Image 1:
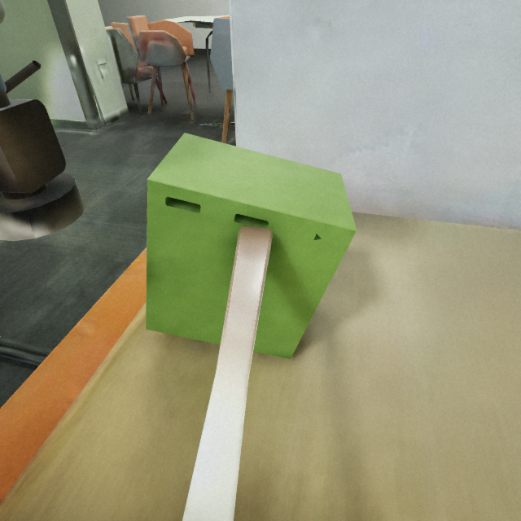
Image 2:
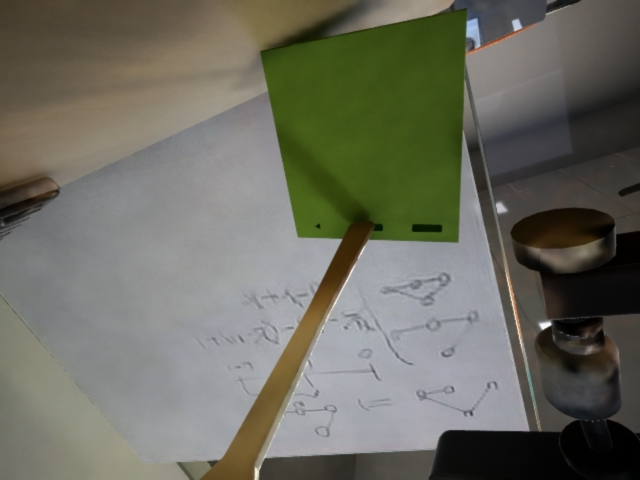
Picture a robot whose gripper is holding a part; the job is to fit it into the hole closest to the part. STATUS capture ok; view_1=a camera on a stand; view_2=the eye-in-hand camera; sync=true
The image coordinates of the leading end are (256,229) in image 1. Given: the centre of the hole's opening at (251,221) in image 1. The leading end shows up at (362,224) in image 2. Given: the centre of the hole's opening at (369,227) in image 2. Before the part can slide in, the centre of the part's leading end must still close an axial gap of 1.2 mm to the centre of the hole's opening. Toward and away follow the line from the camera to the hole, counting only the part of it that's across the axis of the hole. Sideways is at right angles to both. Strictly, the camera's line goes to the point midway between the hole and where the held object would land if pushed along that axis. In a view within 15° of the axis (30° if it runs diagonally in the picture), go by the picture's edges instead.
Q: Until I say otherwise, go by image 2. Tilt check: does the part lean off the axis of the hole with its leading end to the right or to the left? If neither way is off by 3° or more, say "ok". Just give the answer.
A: ok
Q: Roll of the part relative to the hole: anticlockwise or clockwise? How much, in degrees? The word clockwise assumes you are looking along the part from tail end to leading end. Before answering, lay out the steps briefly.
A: Across its leading end, its midline runs from (351,225) to (374,222)
Matched to the hole, that would run from (351,224) to (374,224)
So it's rolled about 10° anticlockwise
Final answer: Anticlockwise, 10°
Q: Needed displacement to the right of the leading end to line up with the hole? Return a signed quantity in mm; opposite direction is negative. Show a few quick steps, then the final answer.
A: Leading end at (362,224), hole at (369,227)
Gap along the axis ≈ 1.2 mm
Pushed straight in, it lands at (363,223)
Its miss has a component of 6.9 px to the left
Scale that way ≈ 2.25 px/mm
Offset = 6.9 / 2.25 = 3.1 mm
Final answer: +3.1
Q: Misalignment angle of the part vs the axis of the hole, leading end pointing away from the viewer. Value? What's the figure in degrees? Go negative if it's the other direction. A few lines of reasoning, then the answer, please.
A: Leading end at (362,224)
50 mm back along its center line: (326,294)
If it were straight, that would be at (325,291)
The difference has a component of 2.3 px away from the viewer
At about 2.29 px/mm, that's 2.3 / 2.29 = 1.0 mm
Its tail end leans asin(1.0 / 50) = 1° that way, so its leading end points toward the viewer
Final answer: -1
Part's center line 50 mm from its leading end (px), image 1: (237,341)
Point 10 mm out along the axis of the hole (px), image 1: (248,237)
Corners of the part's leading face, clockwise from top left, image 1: (241,224), (271,227), (271,234), (241,231)
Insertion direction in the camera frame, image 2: [0.35, -0.47, 0.81]
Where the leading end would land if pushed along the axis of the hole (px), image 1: (256,227)
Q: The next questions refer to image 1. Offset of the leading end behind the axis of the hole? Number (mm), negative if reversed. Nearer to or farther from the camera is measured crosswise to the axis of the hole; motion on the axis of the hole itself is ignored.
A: +2.2
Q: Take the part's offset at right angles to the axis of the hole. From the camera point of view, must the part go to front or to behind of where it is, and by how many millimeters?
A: To front, 2.2 mm
